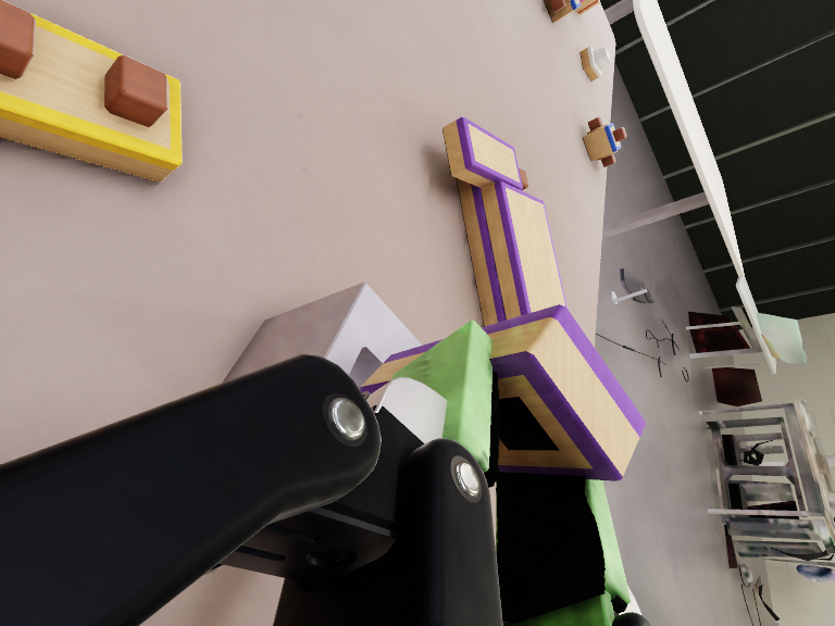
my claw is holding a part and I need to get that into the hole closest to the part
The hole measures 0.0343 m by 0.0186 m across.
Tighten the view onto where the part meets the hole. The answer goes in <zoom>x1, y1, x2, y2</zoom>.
<zoom>220, 156, 690, 626</zoom>
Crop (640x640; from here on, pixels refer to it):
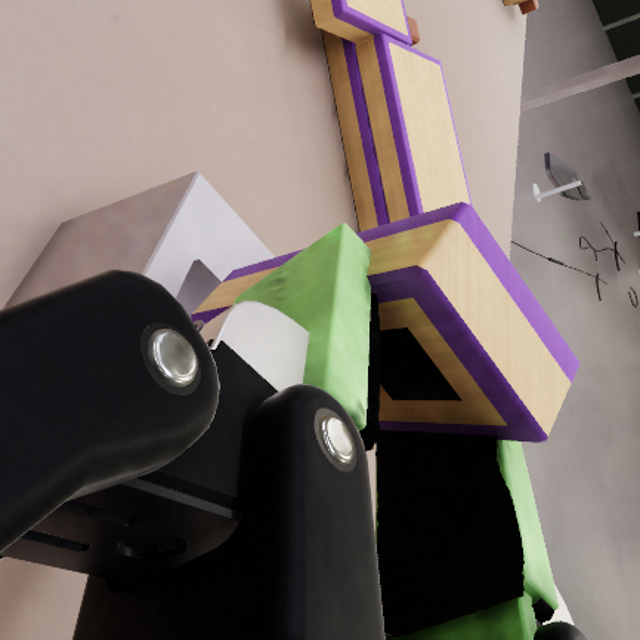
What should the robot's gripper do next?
Tilt the part's rear end 16.5° further from the camera, pivoting on its leading end. Turn it 13.3° anticlockwise, as seen from its rear end. Shift the part 3 mm toward the top of the picture. Then guide it straight in.
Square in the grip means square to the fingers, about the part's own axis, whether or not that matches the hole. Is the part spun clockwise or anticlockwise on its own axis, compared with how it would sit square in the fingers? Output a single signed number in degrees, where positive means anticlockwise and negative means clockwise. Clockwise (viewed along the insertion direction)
-7.9
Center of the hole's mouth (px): (229, 337)
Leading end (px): (256, 348)
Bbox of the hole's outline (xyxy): [161, 255, 285, 416]
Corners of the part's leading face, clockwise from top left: (233, 267), (319, 374), (279, 429), (185, 318)
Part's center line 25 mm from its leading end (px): (330, 339)
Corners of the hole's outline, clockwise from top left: (195, 255), (285, 346), (261, 416), (161, 326)
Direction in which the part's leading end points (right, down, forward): [-0.56, 0.22, 0.80]
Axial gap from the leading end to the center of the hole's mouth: 7 mm
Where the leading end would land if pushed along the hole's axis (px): (230, 351)
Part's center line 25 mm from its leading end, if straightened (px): (355, 334)
